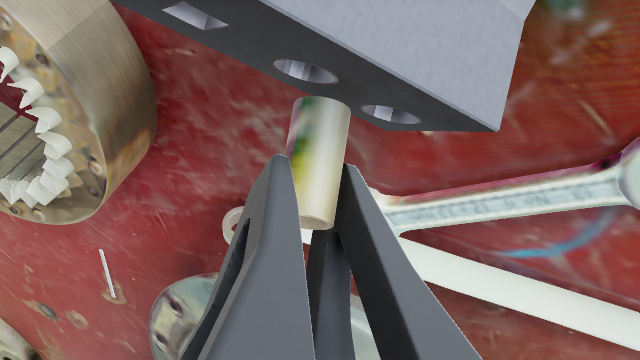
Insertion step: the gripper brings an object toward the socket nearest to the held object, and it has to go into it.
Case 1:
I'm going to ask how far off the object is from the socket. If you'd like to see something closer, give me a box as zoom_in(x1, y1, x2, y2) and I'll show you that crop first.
zoom_in(210, 10, 440, 240)
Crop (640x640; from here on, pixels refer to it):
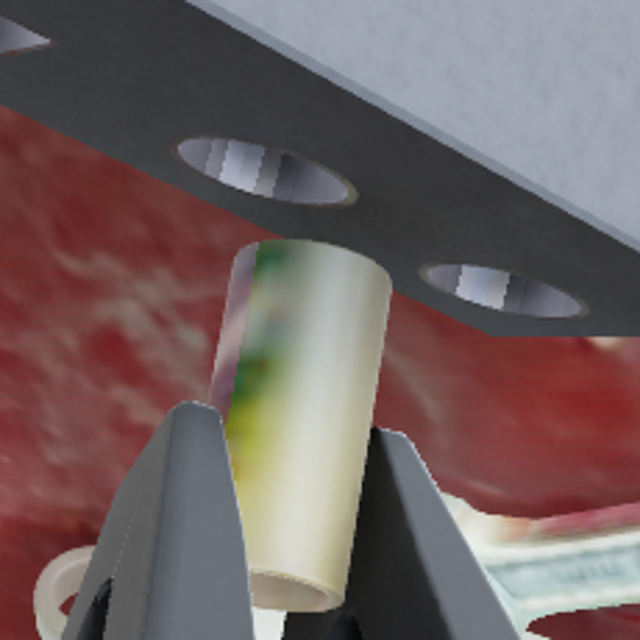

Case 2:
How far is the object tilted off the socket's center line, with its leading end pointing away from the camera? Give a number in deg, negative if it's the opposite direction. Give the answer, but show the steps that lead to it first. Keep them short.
If it were straight, the object would be seen about 77° from end-on
It's seen about 67° from end-on
Its rear end leans 77 - 67 = 10° toward the camera, so its leading end points away from the camera
=> 10

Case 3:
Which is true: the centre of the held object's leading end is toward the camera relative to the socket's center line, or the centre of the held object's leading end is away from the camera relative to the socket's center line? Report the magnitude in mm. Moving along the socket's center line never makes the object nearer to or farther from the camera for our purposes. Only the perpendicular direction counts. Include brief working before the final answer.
Leading end at [313, 272], socket at [262, 172]
Gap along the axis ≈ 5.8 mm
Pushed straight in, it lands at [330, 206]
Its miss has a component of 15.0 px away from the camera
Scale that way ≈ 3.29 px/mm
Offset = 15.0 / 3.29 = 4.6 mm
=> Away, 4.6 mm

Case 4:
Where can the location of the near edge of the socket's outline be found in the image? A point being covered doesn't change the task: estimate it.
[267, 147]

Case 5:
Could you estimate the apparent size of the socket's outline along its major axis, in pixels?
175 px

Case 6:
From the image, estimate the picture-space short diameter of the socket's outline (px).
47 px

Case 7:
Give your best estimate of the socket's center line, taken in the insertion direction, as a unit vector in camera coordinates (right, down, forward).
[0.25, -0.96, 0.12]

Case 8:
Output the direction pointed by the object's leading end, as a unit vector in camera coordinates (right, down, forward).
[0.15, -0.94, 0.29]

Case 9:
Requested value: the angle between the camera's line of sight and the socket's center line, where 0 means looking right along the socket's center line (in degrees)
74 degrees

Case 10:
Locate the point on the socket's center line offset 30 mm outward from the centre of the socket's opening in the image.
[164, 534]
